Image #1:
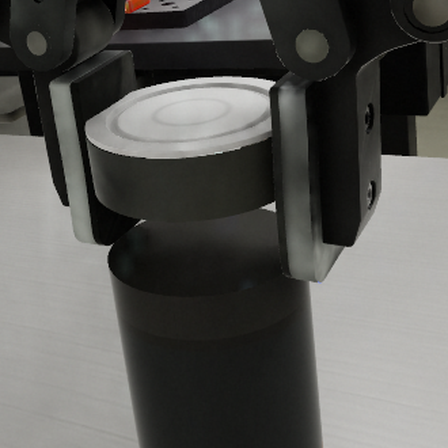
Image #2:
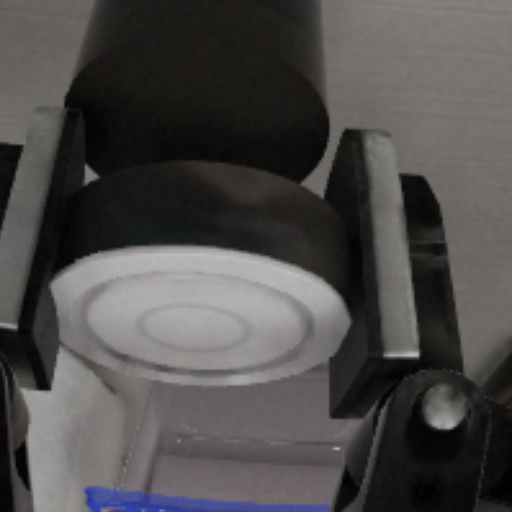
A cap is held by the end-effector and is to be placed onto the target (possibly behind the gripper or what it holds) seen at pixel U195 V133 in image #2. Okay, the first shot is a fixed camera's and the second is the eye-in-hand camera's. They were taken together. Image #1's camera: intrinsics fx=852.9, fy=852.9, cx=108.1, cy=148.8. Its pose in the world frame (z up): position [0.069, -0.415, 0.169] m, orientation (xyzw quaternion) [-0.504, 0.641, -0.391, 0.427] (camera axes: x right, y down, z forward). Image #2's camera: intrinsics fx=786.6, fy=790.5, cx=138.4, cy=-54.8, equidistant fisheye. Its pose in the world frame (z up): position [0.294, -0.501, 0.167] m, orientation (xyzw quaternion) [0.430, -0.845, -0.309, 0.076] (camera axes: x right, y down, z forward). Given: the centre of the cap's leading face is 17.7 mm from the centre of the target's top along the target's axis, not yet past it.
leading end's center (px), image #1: [199, 173]
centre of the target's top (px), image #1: [205, 245]
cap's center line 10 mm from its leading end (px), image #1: [193, 125]
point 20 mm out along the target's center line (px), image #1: [193, 154]
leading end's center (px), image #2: [201, 248]
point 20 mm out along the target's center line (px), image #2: [181, 246]
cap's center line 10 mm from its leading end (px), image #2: [196, 311]
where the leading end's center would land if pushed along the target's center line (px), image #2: [211, 151]
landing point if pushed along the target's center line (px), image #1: [209, 255]
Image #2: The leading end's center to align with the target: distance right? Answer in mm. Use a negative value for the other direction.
-3
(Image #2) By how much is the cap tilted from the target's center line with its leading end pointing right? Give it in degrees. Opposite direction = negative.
-0.9
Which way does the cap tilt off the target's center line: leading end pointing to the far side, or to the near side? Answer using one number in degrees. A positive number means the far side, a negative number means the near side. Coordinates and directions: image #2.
-1.1
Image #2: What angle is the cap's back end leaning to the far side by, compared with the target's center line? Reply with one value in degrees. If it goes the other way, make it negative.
1.1
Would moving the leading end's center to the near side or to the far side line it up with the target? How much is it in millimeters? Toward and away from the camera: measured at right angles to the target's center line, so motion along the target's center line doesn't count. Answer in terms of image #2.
4 mm to the near side
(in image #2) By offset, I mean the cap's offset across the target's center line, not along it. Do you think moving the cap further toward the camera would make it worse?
No
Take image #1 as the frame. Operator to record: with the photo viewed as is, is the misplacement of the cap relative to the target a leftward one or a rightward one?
Rightward
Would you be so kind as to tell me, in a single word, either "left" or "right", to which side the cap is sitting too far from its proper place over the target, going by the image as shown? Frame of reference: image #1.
right
